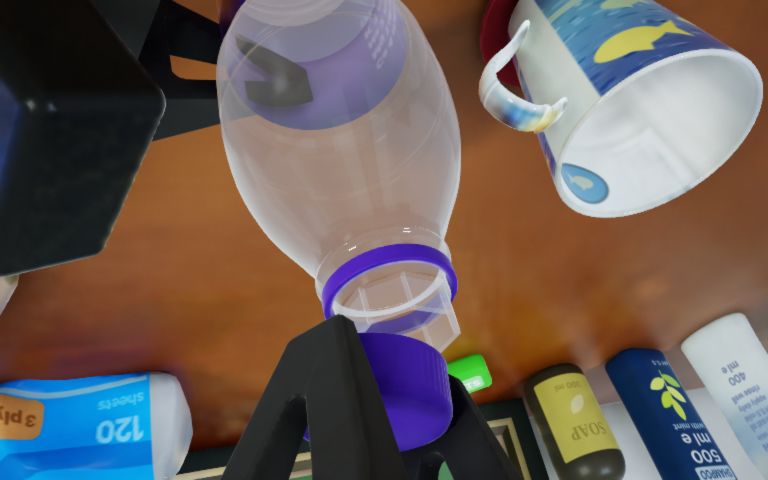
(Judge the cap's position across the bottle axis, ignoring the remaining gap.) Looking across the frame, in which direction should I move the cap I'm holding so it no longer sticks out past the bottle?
To the right.

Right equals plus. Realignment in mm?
7.7 mm

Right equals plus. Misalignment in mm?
-7.7 mm

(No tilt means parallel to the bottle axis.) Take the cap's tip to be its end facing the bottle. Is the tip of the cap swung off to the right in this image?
Yes.
